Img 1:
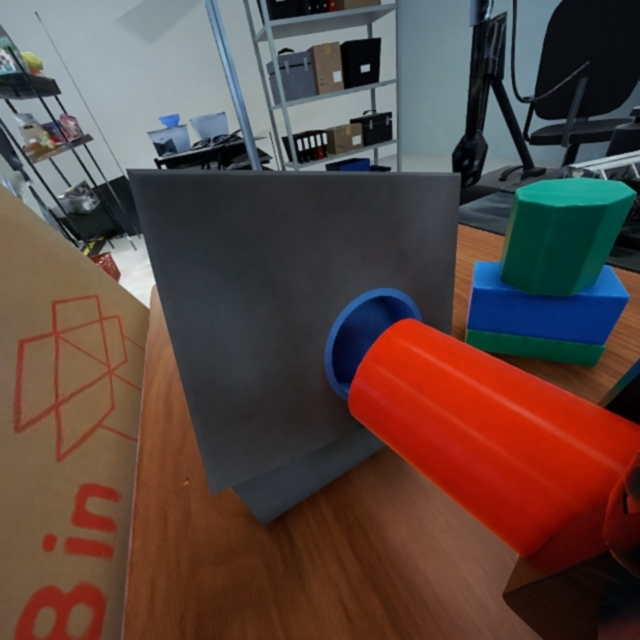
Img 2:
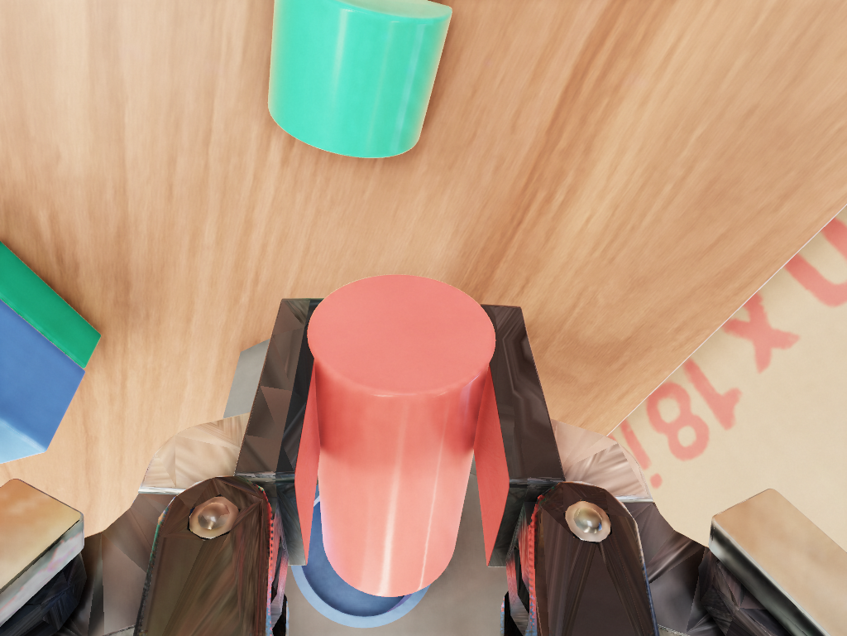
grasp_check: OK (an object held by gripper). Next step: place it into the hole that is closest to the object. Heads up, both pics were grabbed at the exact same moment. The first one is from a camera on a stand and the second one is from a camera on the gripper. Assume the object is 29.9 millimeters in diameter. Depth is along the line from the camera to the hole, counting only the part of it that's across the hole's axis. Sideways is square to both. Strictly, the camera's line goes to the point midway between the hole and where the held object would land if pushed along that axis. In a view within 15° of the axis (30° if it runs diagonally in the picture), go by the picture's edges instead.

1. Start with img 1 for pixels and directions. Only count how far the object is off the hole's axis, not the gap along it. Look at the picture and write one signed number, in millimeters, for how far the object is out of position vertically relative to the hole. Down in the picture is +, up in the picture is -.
+4 mm

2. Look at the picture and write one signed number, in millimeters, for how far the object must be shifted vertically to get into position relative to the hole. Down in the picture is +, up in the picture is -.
-4 mm

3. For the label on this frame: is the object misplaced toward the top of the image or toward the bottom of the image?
Bottom

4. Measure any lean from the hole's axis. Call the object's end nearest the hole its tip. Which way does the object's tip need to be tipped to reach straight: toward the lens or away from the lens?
Away from the lens, by 21.8°.

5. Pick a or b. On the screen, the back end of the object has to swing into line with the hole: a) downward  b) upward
b

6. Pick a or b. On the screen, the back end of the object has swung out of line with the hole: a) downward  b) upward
a

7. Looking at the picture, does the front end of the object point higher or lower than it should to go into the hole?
higher

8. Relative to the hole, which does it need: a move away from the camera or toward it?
away

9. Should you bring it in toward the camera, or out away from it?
Out away from it

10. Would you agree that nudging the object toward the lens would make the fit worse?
Yes
